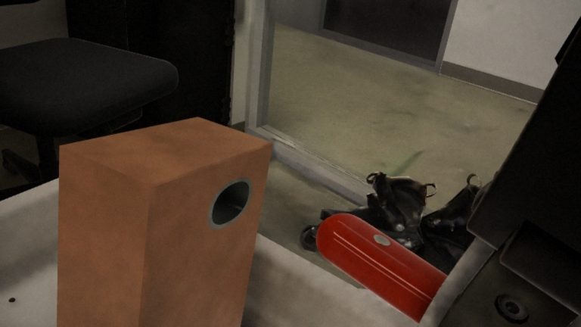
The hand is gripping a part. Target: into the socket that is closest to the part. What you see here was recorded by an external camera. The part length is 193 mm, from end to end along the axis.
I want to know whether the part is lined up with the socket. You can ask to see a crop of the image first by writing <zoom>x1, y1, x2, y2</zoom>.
<zoom>180, 7, 500, 327</zoom>
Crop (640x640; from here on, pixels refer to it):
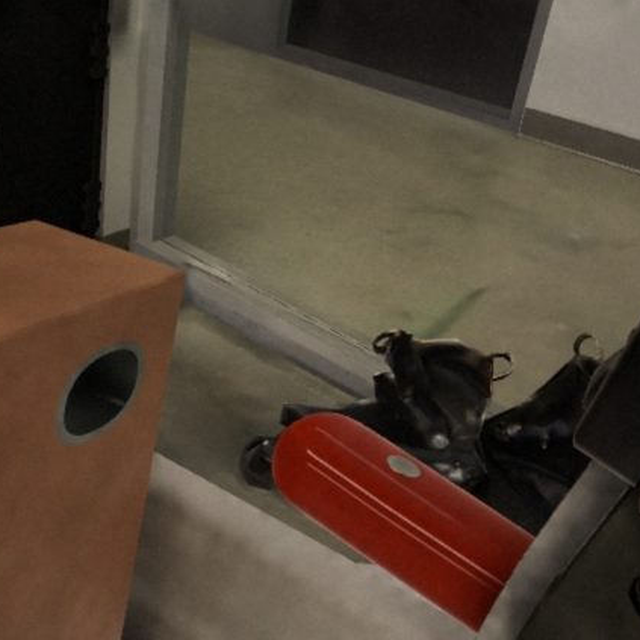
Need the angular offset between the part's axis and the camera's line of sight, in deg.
70
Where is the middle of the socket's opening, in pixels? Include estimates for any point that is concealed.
(103, 391)
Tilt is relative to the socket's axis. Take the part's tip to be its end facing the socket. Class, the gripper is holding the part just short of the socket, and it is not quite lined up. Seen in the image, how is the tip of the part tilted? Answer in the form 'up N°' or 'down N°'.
up 11°
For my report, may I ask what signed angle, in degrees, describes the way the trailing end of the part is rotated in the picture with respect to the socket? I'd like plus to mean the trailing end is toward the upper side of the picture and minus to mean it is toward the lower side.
-11°
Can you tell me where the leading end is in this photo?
(286, 435)
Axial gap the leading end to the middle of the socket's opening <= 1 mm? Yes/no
no
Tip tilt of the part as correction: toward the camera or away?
As correction, the tip should be tilted 3° toward the camera.
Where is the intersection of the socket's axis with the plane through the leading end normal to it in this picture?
(275, 463)
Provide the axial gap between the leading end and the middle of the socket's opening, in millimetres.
29.3
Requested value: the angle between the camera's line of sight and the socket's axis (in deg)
62
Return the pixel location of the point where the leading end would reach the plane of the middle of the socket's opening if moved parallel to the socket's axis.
(113, 365)
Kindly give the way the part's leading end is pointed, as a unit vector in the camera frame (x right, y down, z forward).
[-0.75, -0.47, 0.46]
